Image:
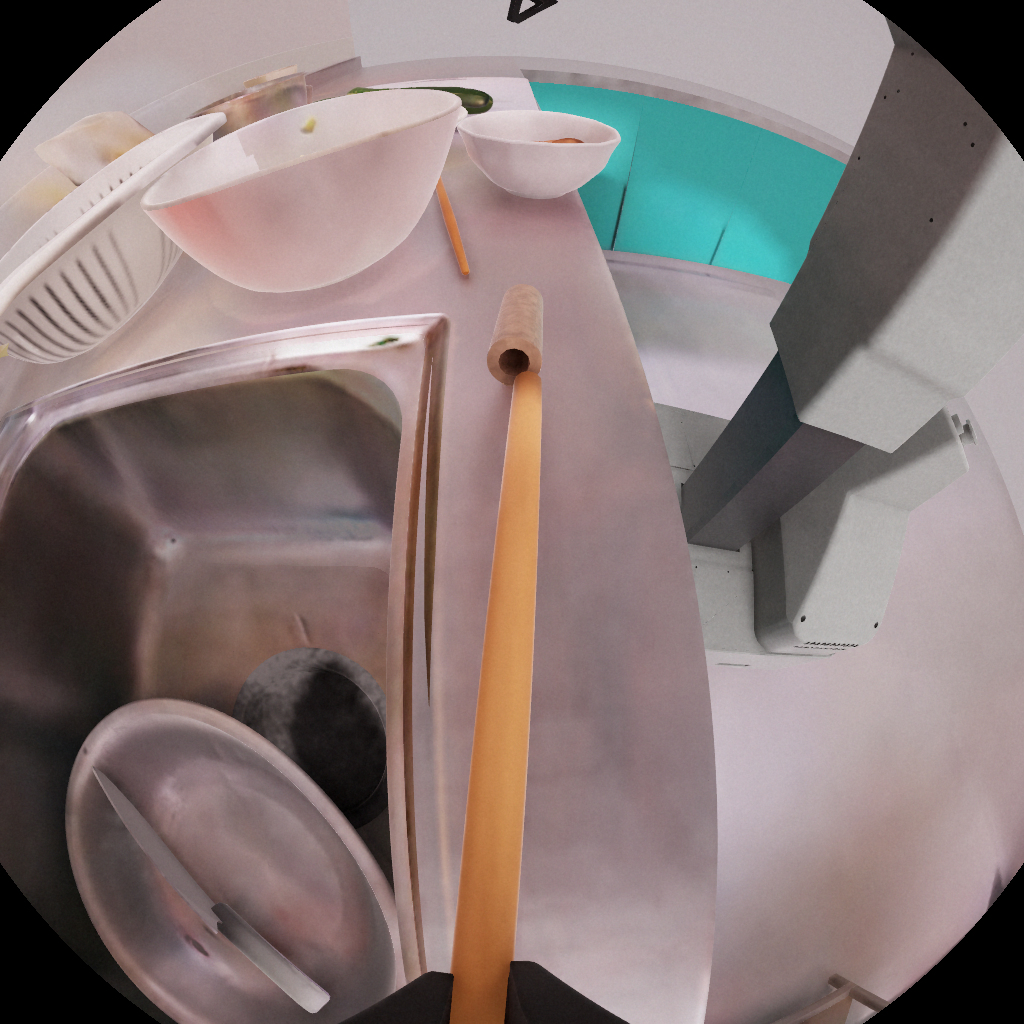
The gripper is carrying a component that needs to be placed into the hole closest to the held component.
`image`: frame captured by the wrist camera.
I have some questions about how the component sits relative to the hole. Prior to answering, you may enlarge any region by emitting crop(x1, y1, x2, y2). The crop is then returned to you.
crop(440, 340, 560, 460)
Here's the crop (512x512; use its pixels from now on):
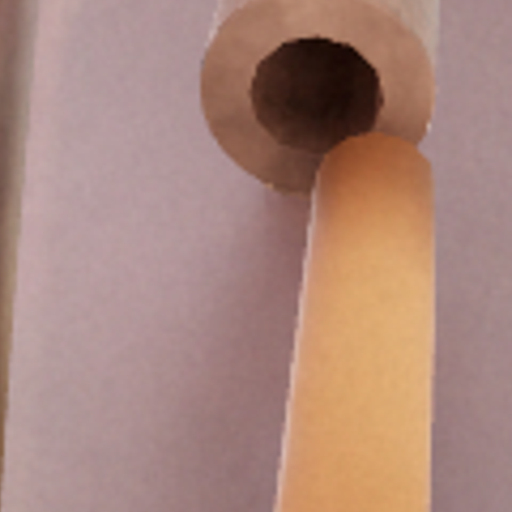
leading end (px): (376, 175)
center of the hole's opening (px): (316, 95)
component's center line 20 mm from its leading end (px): (362, 371)
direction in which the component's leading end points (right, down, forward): [0.07, -0.74, 0.67]
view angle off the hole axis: 27°
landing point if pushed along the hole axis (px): (377, 161)
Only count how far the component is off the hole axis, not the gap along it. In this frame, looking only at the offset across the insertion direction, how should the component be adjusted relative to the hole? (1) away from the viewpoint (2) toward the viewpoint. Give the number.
2
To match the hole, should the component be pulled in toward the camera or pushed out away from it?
Pulled in
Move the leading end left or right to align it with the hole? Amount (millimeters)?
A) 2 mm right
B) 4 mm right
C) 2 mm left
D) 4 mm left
D
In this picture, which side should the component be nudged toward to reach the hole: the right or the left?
It should be nudged toward the left.
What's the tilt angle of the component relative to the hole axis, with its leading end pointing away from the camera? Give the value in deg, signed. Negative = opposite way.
-1
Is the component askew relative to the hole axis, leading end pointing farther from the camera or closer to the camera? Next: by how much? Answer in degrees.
1° closer
